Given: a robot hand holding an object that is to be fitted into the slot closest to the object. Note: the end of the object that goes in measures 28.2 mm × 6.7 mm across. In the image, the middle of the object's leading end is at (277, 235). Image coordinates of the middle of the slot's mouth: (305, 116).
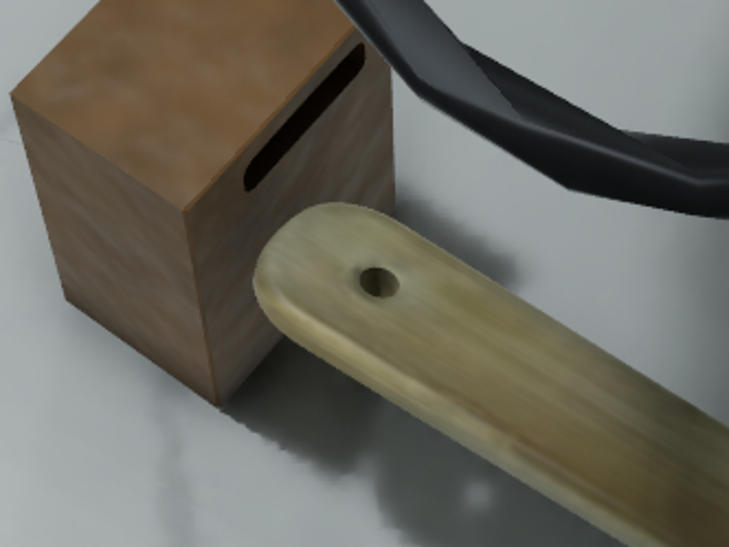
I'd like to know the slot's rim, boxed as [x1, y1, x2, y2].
[243, 43, 365, 190]

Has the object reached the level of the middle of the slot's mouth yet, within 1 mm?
no

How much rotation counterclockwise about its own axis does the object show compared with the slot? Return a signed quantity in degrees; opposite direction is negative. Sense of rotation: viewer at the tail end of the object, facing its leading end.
-19

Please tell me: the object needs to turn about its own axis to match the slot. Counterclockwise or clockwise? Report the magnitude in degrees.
counterclockwise, 19°

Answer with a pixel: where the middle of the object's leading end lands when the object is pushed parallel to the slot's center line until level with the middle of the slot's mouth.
(244, 214)

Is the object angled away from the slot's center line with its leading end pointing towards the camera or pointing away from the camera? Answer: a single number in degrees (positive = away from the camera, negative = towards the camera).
-5

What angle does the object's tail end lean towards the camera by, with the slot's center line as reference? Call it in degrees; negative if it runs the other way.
-5

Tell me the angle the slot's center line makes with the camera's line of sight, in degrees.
69°

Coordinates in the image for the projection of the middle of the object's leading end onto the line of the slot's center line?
(338, 137)
